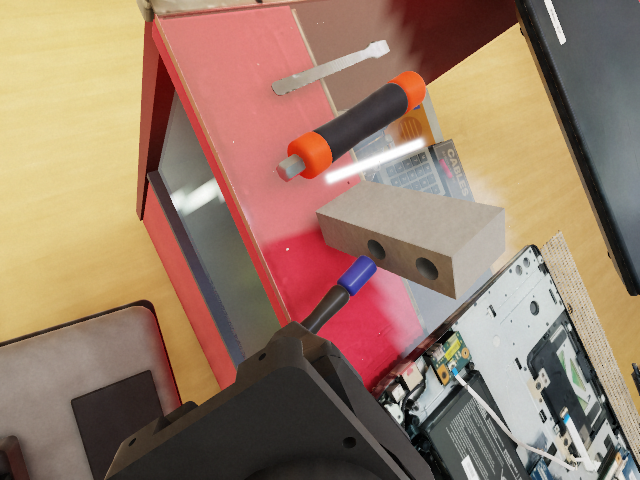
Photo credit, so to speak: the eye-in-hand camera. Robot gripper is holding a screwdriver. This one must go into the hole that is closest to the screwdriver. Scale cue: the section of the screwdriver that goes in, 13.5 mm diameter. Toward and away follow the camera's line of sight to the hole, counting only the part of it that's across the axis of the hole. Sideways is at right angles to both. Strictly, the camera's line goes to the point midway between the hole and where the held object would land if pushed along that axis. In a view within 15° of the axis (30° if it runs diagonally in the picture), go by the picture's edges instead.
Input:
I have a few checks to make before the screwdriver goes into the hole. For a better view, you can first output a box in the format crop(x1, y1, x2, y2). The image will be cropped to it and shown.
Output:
crop(310, 210, 420, 320)
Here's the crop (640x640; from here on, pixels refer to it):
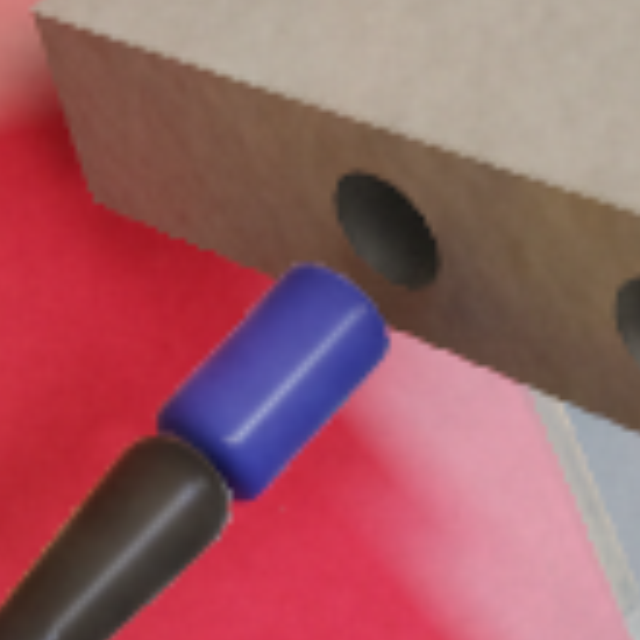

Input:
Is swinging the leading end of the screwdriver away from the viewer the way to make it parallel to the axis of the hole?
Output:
yes

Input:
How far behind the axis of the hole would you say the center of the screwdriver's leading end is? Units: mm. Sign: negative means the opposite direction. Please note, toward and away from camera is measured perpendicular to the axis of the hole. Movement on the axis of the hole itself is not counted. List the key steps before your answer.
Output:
Leading end at (344, 304), hole at (386, 230)
Gap along the axis ≈ 7.4 mm
Pushed straight in, it lands at (392, 265)
Its miss has a component of 17.3 px away from the viewer
Scale that way ≈ 5.07 px/mm
Offset = 17.3 / 5.07 = 3.4 mm
Answer: 3.4

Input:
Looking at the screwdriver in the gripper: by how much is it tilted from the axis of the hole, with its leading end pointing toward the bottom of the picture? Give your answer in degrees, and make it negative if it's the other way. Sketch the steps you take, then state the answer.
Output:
Leading end at (344, 304)
30 mm back along its center line: (158, 510)
If it were straight, that would be at (135, 471)
The difference has a component of 45.1 px toward the bottom of the picture
At about 10.33 px/mm, that's 45.1 / 10.33 = 4.4 mm
Its rear end leans asin(4.4 / 30) = 8° that way, so its leading end points toward the top of the picture
Answer: -8

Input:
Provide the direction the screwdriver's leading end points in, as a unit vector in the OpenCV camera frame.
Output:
[0.66, -0.65, 0.38]
